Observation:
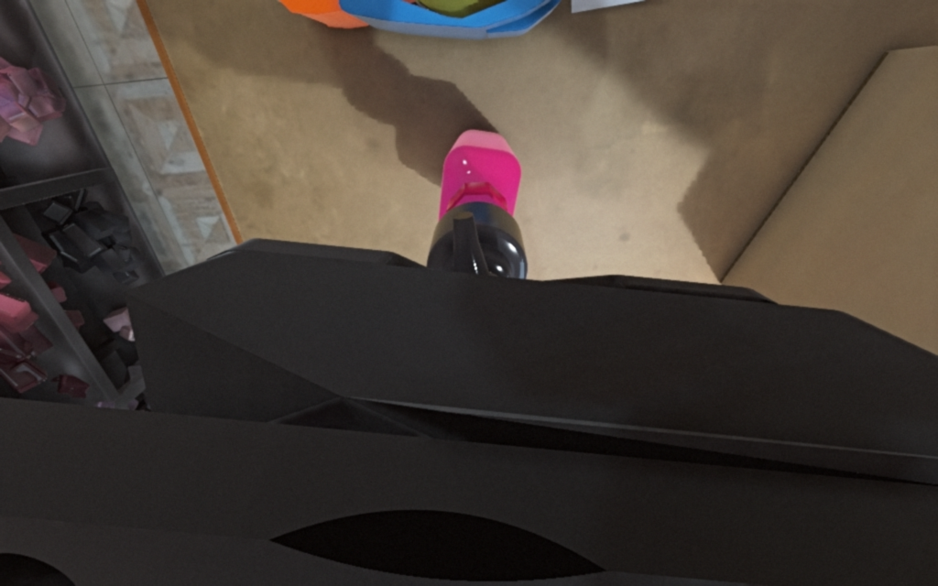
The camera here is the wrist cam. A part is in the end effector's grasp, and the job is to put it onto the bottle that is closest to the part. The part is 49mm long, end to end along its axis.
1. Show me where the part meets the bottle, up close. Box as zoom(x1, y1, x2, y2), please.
zoom(390, 140, 560, 310)
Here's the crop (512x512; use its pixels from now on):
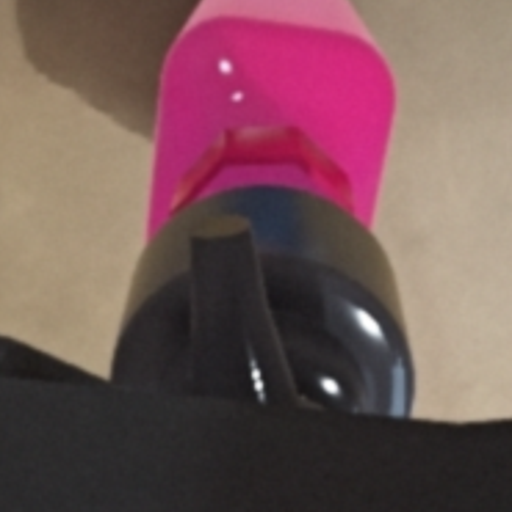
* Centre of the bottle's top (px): [263, 247]
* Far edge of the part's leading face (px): [258, 429]
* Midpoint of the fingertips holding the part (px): [261, 486]
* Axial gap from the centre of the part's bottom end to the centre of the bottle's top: 29 mm
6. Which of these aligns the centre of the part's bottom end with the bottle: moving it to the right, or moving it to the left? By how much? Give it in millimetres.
0 mm
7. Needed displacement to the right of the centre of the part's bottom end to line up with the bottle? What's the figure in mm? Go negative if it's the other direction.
0
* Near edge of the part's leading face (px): [268, 184]
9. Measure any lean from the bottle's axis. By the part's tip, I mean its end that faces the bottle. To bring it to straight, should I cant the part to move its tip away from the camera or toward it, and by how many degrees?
Tip away from the camera, 6°
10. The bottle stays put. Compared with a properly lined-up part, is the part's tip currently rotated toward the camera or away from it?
The tip is rotated 6° toward the camera.
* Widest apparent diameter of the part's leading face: 273 px
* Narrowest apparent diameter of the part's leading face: 244 px
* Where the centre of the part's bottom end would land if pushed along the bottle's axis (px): [265, 247]
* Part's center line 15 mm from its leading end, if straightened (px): [261, 360]
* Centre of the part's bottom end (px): [263, 314]
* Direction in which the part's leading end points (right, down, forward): [0.02, -0.55, 0.83]
